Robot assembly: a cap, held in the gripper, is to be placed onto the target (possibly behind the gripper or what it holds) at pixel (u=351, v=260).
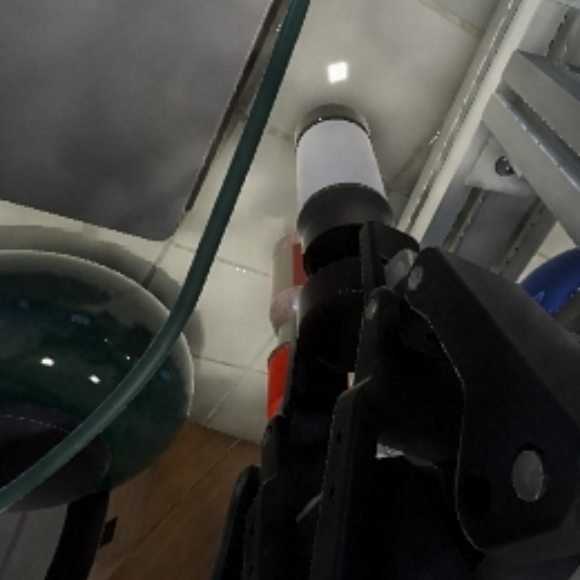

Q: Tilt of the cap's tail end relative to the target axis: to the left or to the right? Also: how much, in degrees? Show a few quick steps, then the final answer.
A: Leading end at (359, 301)
10 mm back along its center line: (363, 324)
If it were straight, that would be at (363, 324)
The difference has a component of 0.2 px to the left
At about 2.91 px/mm, that's 0.2 / 2.91 = 0.1 mm
Its tail end leans asin(0.1 / 10) = 1° that way, so its leading end points to the right
Answer: left, 1°

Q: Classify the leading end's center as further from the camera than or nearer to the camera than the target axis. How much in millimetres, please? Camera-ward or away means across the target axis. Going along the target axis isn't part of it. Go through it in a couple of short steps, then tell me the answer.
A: Leading end at (359, 301), target at (351, 260)
Gap along the axis ≈ 23.7 mm
Pushed straight on, it lands at (351, 253)
Its miss has a component of 6.6 px nearer to the camera
Scale that way ≈ 1.74 px/mm
Offset = 6.6 / 1.74 = 3.8 mm
Answer: nearer, 3.8 mm
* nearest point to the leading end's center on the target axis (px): (359, 307)
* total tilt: 1°
